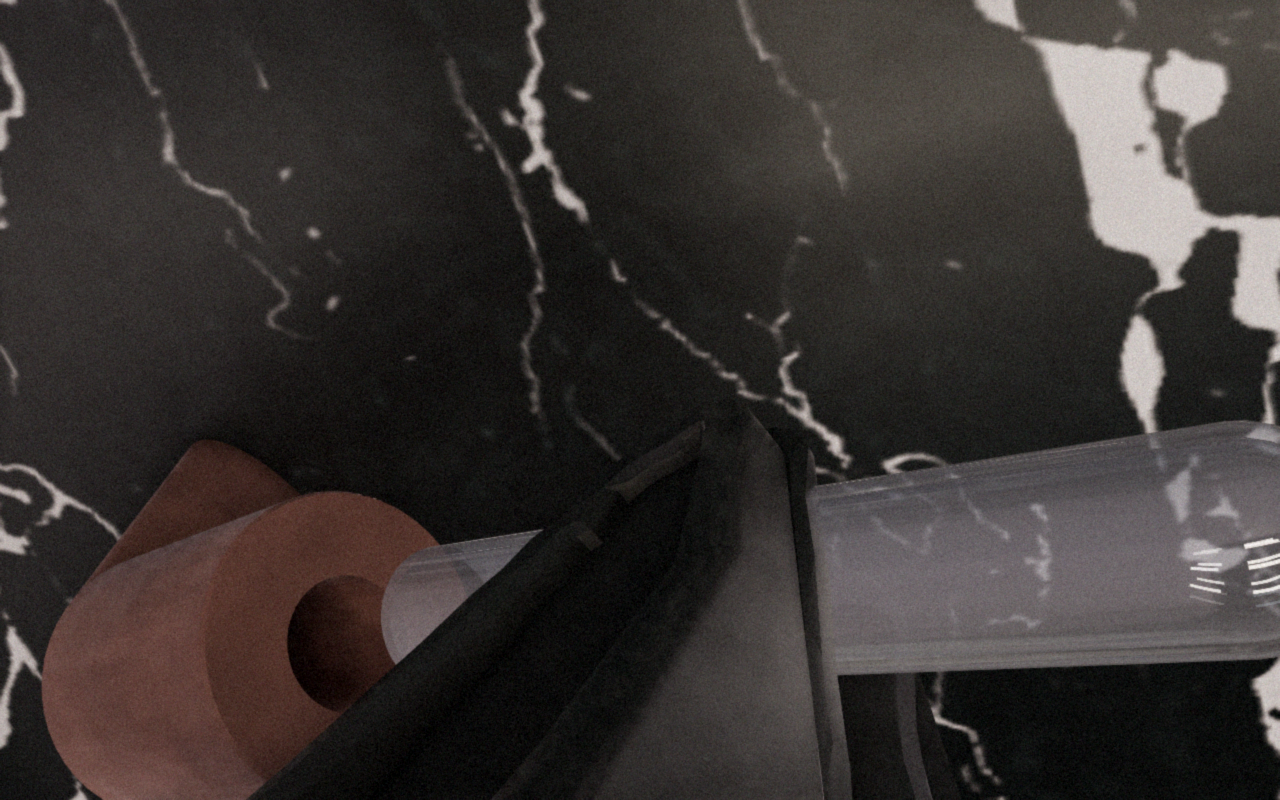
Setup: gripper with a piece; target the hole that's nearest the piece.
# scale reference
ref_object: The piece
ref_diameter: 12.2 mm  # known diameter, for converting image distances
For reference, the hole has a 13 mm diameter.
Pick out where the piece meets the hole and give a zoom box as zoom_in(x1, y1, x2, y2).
zoom_in(160, 360, 600, 800)
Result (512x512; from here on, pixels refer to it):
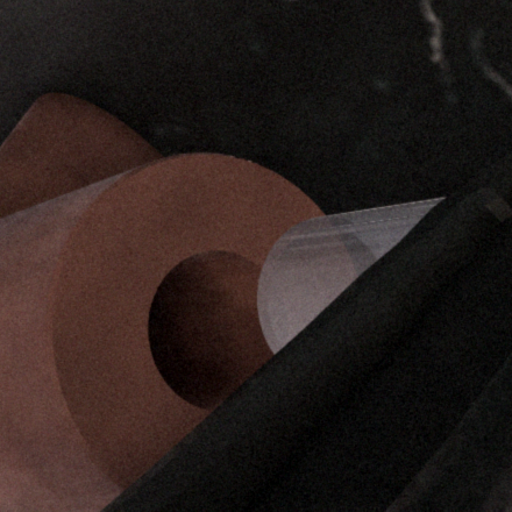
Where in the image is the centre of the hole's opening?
(220, 329)
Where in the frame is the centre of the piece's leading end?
(329, 299)
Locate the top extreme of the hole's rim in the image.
(205, 251)
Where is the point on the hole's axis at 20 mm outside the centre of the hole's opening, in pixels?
(358, 299)
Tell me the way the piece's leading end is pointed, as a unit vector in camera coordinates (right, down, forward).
[-0.66, 0.16, 0.74]
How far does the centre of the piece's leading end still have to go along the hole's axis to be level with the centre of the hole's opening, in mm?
19.0 mm
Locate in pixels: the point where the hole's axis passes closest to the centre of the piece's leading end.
(351, 301)
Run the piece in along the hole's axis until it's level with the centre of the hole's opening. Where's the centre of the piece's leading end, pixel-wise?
(199, 328)
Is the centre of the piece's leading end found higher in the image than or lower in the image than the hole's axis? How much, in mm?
0.5 mm higher
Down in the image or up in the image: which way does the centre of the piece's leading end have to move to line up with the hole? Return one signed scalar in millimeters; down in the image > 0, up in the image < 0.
0.5
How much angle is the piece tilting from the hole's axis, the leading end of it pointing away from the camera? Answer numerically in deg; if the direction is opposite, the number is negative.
1
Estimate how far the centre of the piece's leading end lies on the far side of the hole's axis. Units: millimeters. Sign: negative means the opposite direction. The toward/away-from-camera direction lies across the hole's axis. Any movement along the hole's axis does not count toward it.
-1.9
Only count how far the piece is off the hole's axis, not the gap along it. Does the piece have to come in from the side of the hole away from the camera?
No
